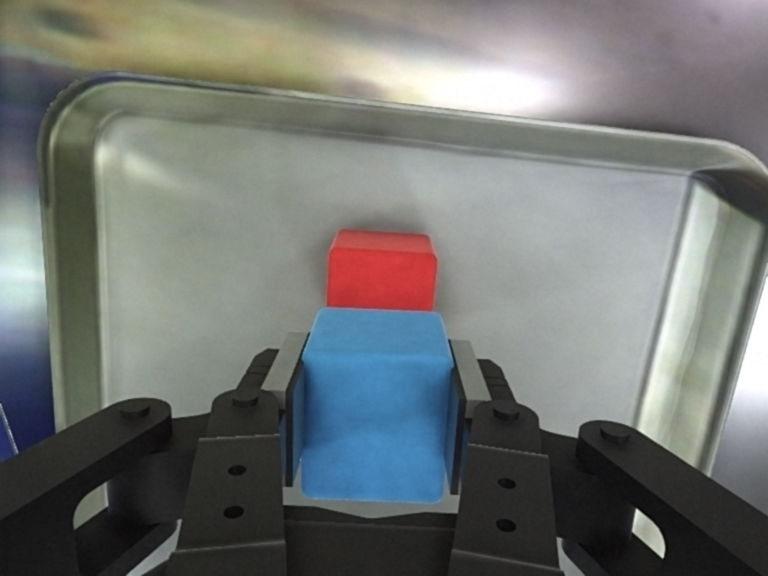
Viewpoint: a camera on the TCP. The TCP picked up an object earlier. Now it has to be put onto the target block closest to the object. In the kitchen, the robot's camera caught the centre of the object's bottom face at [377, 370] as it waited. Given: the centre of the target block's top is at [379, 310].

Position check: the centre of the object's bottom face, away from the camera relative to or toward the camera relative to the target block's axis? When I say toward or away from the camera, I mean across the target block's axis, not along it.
Away
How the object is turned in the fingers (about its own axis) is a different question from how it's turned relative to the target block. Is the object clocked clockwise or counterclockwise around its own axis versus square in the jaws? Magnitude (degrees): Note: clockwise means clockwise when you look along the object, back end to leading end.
0°
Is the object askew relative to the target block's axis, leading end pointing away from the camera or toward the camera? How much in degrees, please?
0°
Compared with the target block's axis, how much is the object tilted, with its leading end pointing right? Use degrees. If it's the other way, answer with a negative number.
0
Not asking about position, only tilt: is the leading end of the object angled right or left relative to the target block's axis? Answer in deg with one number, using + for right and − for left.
0
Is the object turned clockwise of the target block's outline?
No.
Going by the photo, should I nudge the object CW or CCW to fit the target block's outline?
Nudge it 2° CW.
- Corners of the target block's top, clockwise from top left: [329, 249], [437, 257], [427, 367], [324, 361]
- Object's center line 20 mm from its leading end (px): [376, 403]
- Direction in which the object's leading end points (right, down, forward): [0.01, -0.28, 0.96]
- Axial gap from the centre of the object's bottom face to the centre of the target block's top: 32.3 mm
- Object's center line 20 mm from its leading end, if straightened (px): [376, 403]
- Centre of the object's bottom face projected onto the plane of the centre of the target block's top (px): [379, 331]
